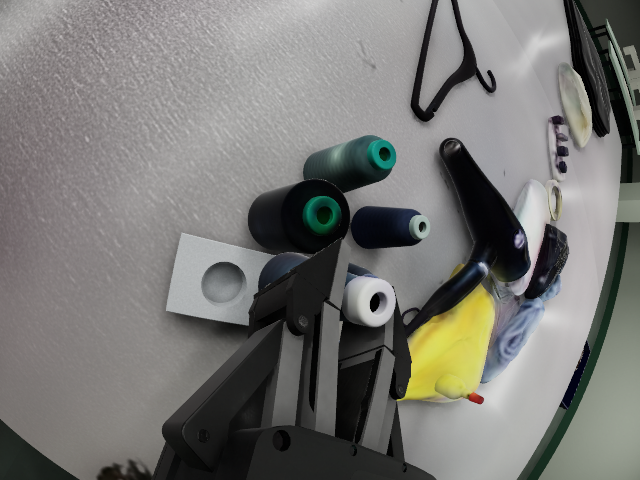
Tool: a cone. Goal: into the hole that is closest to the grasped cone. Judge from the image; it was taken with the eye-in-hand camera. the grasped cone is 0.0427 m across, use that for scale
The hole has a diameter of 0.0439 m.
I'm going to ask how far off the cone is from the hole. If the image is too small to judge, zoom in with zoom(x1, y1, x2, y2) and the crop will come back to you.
zoom(110, 150, 400, 440)
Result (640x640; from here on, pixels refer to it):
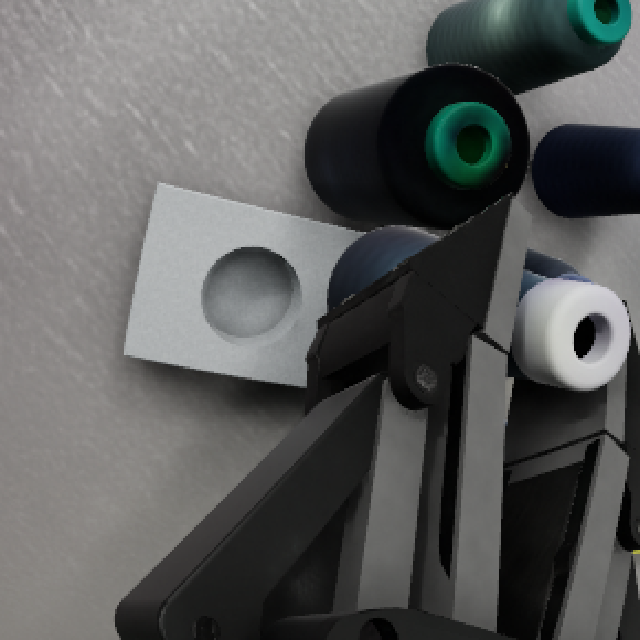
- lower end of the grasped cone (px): (393, 298)
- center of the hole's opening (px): (252, 297)
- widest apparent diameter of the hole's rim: 102 px
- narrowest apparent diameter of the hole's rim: 100 px
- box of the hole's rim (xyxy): [201, 246, 301, 347]
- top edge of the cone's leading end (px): (391, 226)
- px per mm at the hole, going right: 2.3
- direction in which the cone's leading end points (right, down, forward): [-0.48, 0.04, 0.87]
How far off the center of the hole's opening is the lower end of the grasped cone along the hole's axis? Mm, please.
Unclear from nearly end-on: roughly 98 to 128 mm. A look from the side would settle it.
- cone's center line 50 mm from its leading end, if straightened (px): (470, 333)
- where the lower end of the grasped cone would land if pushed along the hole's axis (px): (311, 259)
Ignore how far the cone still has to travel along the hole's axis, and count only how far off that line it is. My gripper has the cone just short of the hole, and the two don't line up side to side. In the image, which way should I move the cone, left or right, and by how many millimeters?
Left, 27 mm
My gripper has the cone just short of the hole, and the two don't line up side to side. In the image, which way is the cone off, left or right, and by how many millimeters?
Right, 27 mm
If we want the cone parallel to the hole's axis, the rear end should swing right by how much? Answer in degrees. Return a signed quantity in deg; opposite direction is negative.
-3
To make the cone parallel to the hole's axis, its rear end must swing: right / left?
left
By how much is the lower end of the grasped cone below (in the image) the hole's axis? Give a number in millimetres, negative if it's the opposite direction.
-15
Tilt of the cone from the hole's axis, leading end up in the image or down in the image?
down
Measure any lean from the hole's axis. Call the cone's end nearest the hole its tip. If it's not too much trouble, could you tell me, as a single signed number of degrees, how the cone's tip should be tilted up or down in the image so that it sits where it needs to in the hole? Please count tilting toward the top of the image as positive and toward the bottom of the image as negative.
+4°
